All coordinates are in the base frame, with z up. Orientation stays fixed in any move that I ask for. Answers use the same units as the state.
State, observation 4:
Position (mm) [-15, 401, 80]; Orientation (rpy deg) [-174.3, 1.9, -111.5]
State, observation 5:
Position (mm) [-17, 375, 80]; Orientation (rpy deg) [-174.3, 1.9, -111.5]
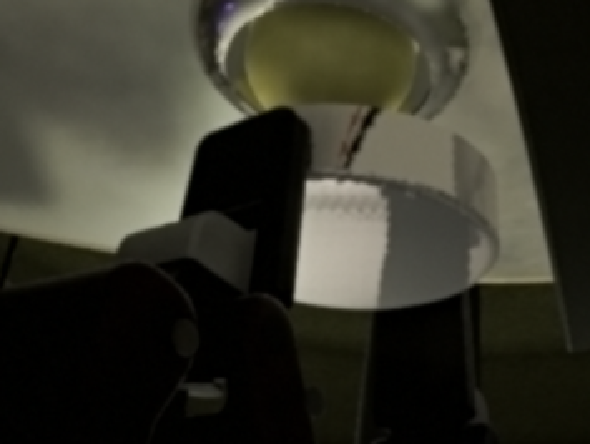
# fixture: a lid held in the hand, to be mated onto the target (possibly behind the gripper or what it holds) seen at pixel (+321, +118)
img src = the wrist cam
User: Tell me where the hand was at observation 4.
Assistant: [-15, 401, 80]
